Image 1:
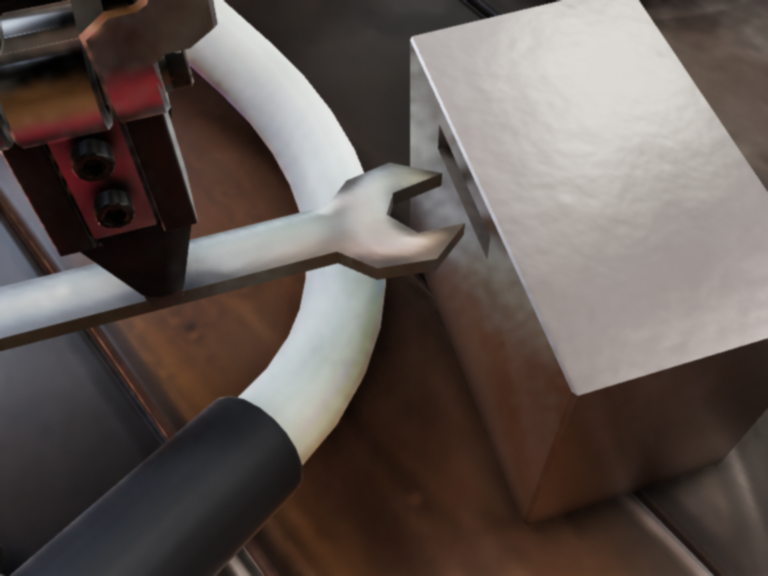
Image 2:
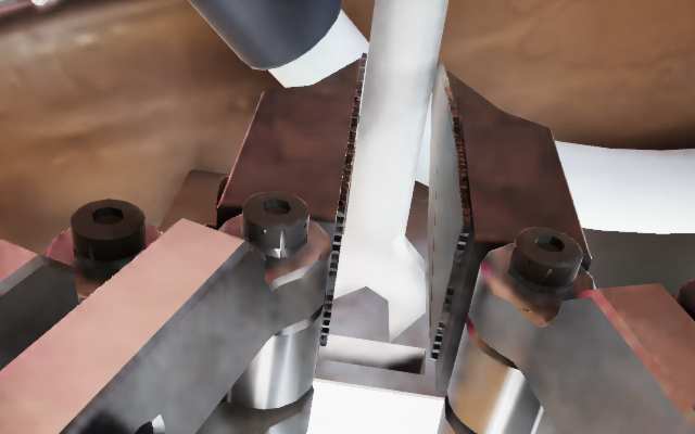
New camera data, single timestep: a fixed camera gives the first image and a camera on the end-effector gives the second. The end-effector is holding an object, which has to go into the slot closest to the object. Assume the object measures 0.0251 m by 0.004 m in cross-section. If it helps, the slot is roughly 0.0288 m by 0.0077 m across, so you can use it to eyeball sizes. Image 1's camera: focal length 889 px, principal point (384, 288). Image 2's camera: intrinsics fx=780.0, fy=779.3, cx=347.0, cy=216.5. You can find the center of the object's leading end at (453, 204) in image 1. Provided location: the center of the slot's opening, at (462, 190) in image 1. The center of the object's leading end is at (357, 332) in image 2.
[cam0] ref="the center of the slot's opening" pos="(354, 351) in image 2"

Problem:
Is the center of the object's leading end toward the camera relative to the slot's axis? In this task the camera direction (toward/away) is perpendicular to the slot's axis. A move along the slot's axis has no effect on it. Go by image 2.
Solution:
no
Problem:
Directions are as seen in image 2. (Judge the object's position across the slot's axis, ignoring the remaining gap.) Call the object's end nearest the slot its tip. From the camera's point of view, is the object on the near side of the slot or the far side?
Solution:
The far side.
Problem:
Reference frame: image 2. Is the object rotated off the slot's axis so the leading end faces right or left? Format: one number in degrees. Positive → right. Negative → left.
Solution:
-1
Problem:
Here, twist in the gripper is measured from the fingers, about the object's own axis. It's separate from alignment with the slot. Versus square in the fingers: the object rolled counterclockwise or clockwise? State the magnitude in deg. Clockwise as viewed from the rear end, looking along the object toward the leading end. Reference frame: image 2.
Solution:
0°
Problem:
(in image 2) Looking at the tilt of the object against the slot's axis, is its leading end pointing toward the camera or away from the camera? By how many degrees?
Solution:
away, 1°
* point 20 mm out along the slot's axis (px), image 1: (364, 216)
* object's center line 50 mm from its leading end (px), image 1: (204, 265)
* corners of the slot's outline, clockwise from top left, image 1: (439, 123), (490, 237), (487, 260), (438, 148)
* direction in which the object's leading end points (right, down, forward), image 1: [0.96, -0.25, 0.15]
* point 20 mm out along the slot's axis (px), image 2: (367, 272)
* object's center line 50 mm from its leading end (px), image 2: (395, 115)
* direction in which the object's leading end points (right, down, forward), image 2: [-0.12, 0.82, 0.56]
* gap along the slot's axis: 1.6 mm
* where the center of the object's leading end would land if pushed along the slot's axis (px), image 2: (356, 337)
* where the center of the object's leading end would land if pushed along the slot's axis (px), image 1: (461, 202)
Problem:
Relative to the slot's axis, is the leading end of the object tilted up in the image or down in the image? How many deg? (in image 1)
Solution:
down, 1°
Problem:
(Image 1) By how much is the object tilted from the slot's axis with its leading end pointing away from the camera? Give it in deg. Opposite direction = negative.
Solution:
1
